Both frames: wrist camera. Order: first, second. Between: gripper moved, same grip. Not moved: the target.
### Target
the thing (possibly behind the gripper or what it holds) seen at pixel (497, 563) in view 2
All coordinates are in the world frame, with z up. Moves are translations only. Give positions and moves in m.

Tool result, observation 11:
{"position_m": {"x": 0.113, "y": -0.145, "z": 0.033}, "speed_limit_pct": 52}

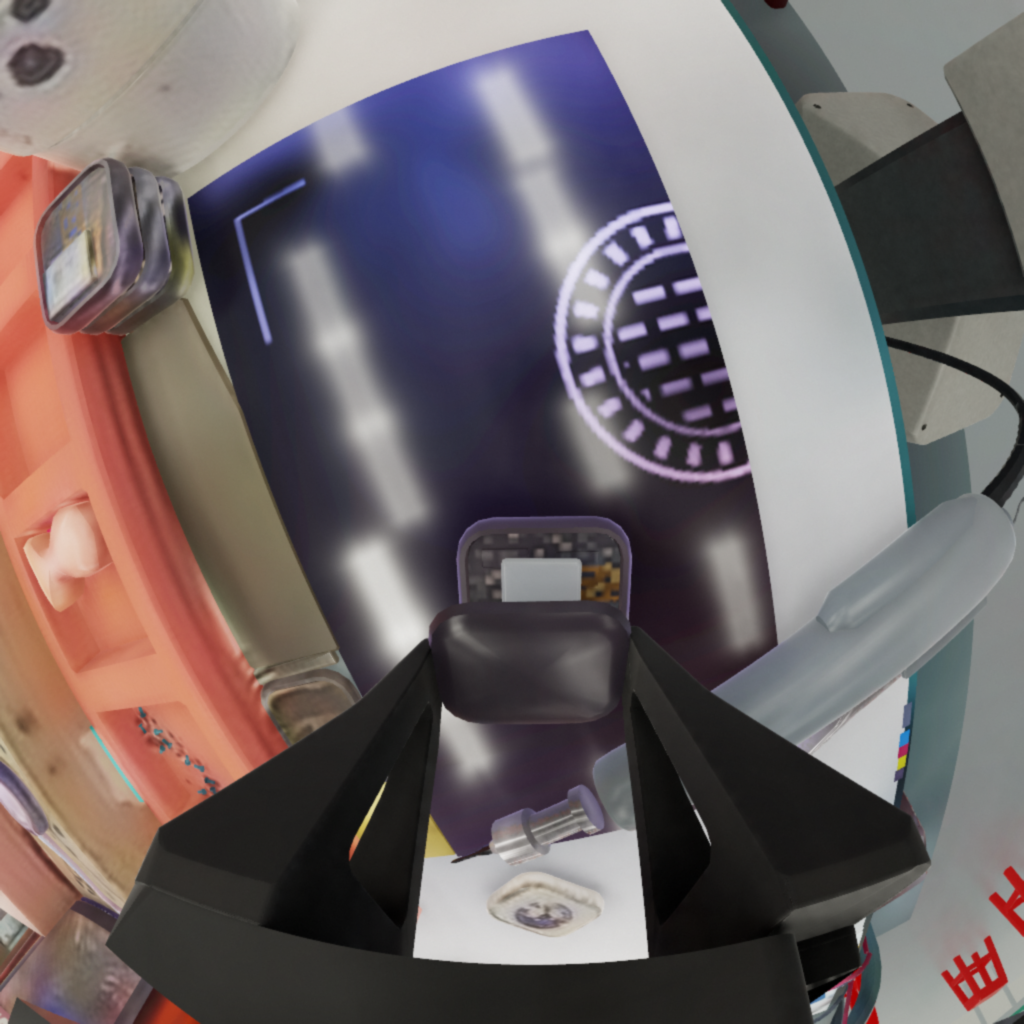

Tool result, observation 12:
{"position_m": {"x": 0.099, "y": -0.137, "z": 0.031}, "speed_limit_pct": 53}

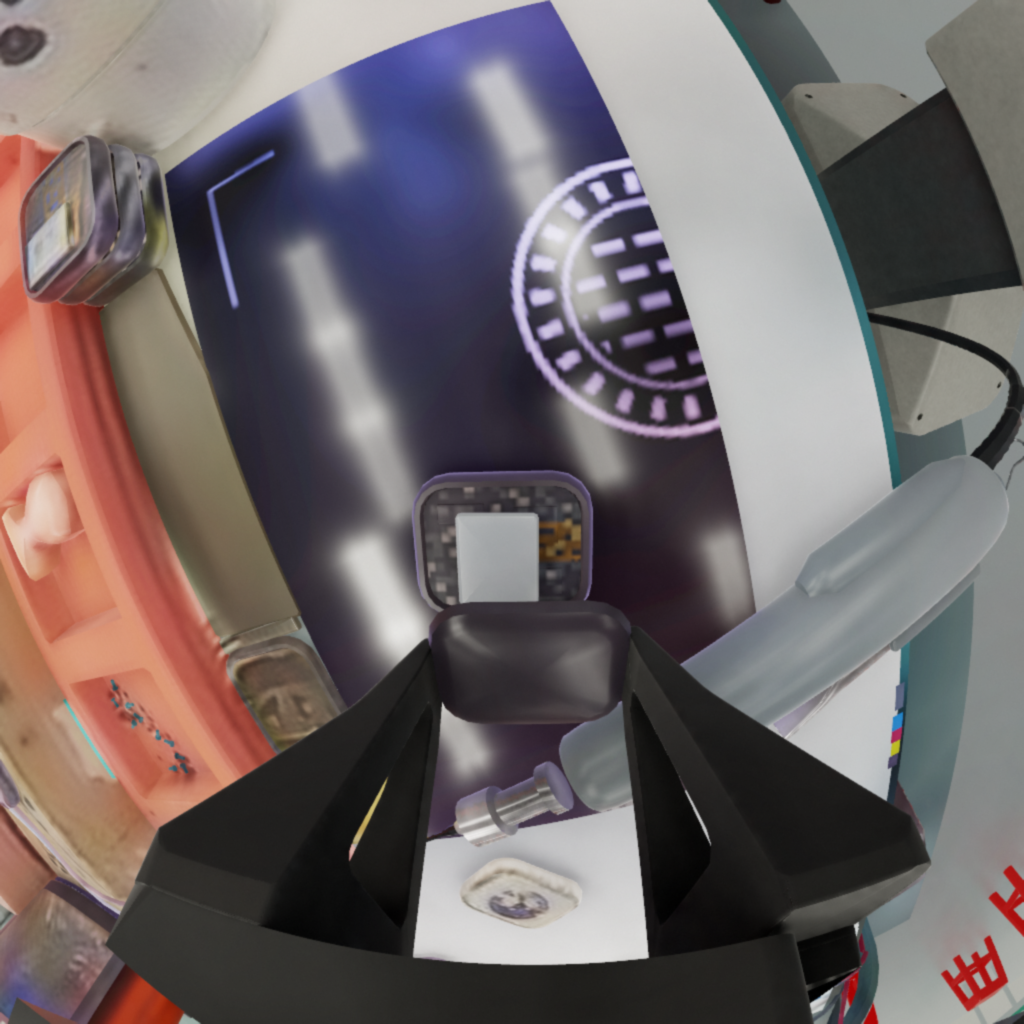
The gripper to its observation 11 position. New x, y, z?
{"x": 0.113, "y": -0.145, "z": 0.033}
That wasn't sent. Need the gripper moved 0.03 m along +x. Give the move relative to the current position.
{"x": 0.030, "y": 0.000, "z": 0.000}
